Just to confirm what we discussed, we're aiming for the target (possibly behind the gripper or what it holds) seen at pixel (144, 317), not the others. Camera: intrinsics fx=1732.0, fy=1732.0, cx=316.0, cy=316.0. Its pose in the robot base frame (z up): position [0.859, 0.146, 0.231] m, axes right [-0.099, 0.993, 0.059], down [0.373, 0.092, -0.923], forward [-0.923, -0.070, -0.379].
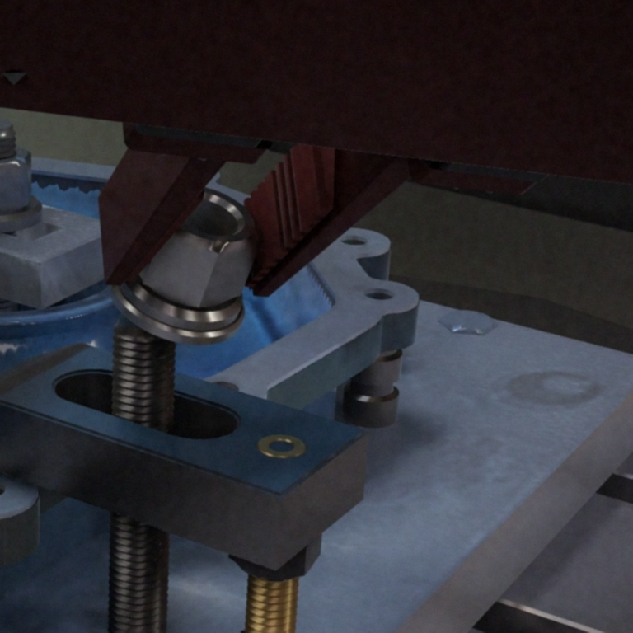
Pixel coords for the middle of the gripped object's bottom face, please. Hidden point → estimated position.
(175,301)

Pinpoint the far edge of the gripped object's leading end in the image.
(179,264)

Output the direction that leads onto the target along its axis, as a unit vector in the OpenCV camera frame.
[-0.06, 0.92, 0.38]

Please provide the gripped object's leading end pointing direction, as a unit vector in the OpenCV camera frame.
[-0.32, 0.79, 0.52]

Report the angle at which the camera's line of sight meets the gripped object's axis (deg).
57 degrees

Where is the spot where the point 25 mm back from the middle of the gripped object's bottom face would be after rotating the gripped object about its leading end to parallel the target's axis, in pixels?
(178,198)

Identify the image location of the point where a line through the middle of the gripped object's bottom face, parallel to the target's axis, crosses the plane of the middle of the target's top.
(175,324)

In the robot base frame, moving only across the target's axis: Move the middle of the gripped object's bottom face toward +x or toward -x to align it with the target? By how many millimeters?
-x, 2.0 mm

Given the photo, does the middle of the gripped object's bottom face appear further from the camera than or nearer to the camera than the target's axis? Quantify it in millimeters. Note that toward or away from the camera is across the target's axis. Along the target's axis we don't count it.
nearer, 3.2 mm

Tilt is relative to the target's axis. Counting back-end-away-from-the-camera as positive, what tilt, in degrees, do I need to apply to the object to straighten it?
12 degrees

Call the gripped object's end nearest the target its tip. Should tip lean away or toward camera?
toward

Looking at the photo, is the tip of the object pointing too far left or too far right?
It's pointing too far left.

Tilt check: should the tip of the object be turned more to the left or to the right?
right

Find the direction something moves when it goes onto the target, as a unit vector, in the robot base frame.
[0.00, 0.00, -1.00]

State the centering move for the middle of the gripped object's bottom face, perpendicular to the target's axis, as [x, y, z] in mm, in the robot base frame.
[-2.0, -7.5, 0.0]

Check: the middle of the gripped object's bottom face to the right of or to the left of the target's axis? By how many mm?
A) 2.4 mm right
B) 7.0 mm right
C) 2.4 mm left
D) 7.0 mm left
B

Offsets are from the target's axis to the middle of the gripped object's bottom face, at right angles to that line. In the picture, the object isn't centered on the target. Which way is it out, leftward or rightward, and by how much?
Rightward, 7.0 mm
